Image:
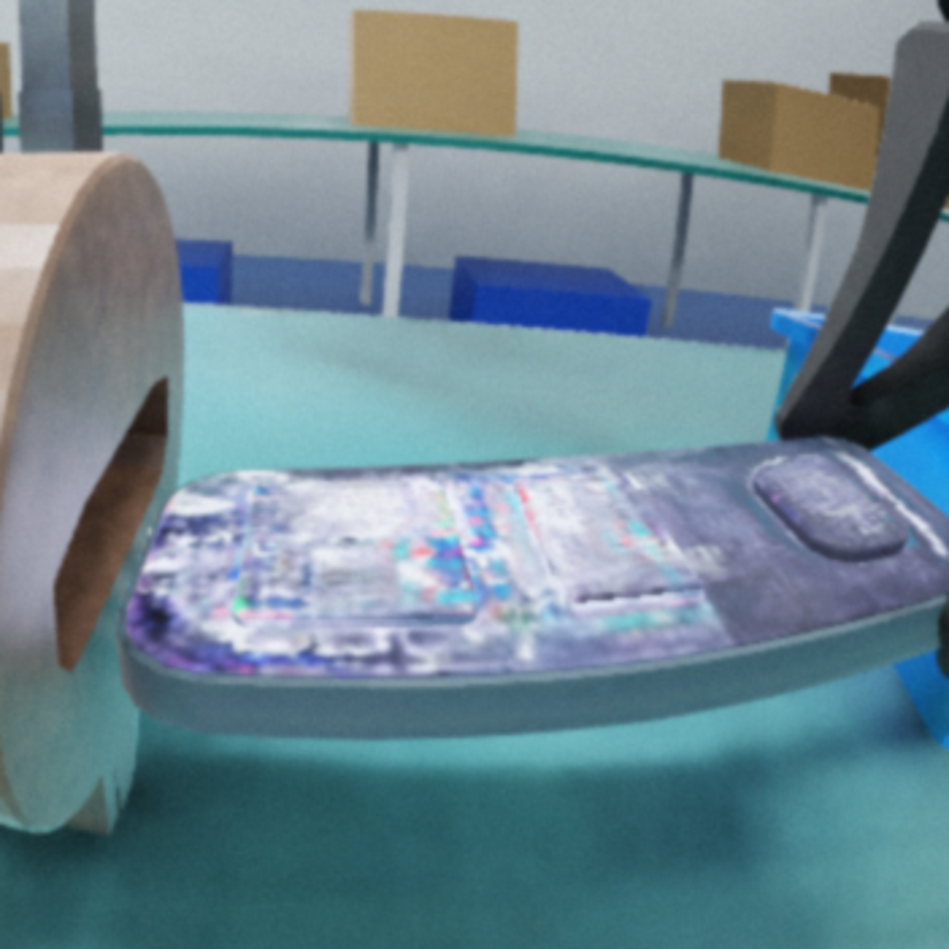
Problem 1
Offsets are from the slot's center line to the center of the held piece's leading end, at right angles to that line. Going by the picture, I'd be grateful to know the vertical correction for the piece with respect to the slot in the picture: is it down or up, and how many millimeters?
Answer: Up, 10 mm

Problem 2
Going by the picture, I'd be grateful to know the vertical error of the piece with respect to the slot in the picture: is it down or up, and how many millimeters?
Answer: Down, 10 mm

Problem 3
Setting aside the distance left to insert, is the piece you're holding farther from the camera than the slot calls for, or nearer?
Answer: Farther

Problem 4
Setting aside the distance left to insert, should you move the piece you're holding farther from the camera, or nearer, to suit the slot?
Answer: Nearer

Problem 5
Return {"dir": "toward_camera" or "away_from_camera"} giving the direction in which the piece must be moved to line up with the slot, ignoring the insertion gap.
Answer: {"dir": "toward_camera"}

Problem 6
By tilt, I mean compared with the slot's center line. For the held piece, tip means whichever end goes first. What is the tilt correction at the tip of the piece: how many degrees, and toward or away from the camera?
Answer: 2° toward the camera

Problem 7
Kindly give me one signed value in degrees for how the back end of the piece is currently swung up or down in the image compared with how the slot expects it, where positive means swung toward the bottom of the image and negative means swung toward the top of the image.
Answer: -6°

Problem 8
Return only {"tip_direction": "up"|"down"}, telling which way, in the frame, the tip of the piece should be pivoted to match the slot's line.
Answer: {"tip_direction": "up"}

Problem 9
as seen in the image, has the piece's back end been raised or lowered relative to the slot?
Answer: it's been raised.
